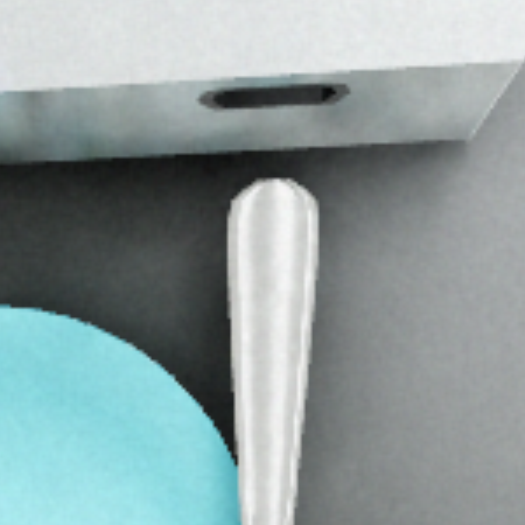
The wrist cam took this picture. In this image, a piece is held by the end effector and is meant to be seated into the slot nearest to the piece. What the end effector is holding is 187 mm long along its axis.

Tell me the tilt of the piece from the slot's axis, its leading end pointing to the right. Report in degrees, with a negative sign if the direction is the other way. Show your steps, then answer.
Leading end at (273, 181)
50 mm back along its center line: (268, 483)
If it were straight, that would be at (274, 482)
The difference has a component of 5.6 px to the left
At about 5.14 px/mm, that's 5.6 / 5.14 = 1.1 mm
Its rear end leans asin(1.1 / 50) = 1° that way, so its leading end points to the right
Answer: 1

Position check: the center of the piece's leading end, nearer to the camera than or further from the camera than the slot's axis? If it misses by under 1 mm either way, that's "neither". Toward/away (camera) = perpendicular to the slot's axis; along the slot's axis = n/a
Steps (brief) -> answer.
Leading end at (273, 181), slot at (273, 96)
Gap along the axis ≈ 10.6 mm
Pushed straight in, it lands at (273, 105)
Its miss has a component of 8.7 px further from the camera
Scale that way ≈ 2.68 px/mm
Offset = 8.7 / 2.68 = 3.2 mm
Answer: further

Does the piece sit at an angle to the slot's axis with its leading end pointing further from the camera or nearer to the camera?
further

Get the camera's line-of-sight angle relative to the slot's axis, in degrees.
70°

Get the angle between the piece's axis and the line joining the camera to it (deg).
69°

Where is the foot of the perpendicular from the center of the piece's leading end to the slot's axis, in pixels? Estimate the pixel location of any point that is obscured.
(273, 175)
